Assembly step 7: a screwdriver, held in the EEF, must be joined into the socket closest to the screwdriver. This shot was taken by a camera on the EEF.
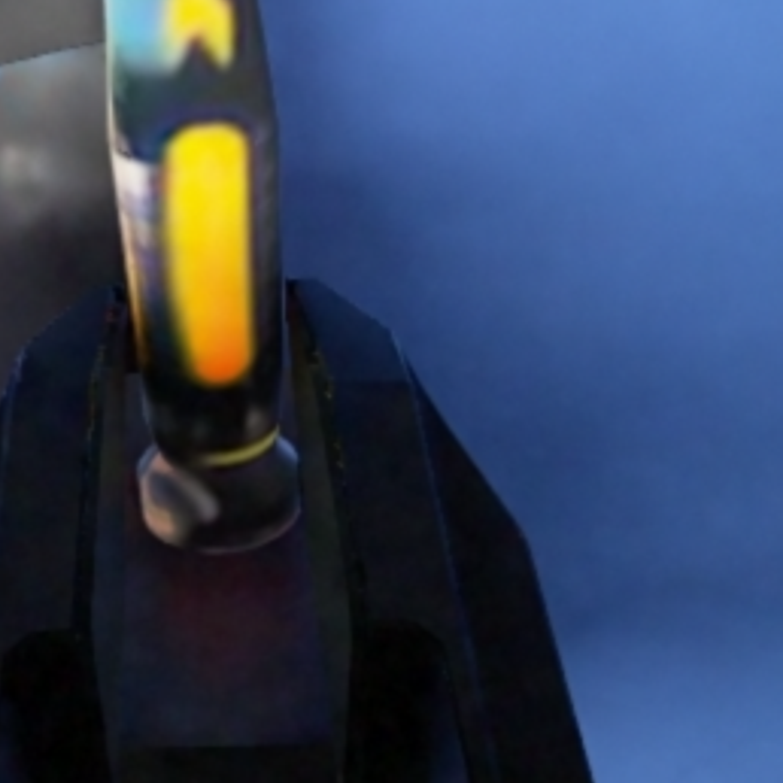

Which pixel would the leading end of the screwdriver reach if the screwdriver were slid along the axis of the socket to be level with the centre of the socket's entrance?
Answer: (223, 545)

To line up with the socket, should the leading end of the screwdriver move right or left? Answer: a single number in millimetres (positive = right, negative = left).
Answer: -0.4

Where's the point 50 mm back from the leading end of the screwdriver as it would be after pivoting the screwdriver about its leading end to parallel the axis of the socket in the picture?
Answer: (198, 159)

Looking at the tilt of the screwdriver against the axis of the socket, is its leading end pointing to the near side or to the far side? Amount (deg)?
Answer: far side, 0.1°

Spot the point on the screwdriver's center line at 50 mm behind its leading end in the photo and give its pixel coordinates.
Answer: (191, 161)

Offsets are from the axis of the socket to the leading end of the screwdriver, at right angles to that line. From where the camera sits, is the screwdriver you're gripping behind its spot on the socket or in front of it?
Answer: In front

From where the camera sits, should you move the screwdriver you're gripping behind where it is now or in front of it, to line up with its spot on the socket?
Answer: Behind

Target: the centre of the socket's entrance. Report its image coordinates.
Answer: (216, 479)

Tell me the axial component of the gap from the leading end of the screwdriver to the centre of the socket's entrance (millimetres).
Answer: 6.8 mm

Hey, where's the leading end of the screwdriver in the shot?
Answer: (221, 507)

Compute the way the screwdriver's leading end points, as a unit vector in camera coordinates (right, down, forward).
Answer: [0.10, 0.81, 0.59]
